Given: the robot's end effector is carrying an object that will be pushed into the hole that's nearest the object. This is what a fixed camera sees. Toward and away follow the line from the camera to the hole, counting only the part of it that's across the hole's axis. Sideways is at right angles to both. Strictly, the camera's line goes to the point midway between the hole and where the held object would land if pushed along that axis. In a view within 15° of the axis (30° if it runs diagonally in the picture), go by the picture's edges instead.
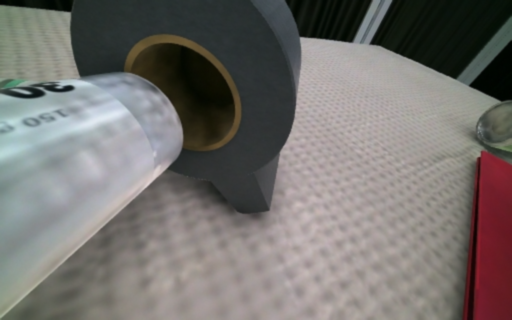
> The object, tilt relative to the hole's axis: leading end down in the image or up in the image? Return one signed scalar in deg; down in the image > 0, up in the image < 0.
10.1
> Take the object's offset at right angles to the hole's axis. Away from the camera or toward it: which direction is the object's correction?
Toward the camera.
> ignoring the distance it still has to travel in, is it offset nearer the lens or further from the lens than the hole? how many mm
further from the lens, 17.6 mm
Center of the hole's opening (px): [182, 103]
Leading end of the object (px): [140, 123]
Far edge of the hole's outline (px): [154, 127]
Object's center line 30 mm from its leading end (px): [59, 163]
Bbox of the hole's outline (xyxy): [130, 43, 235, 146]
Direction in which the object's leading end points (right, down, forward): [0.24, -0.48, 0.84]
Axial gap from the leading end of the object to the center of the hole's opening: 5.1 mm
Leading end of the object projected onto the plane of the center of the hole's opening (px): [148, 117]
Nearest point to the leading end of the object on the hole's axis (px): [176, 109]
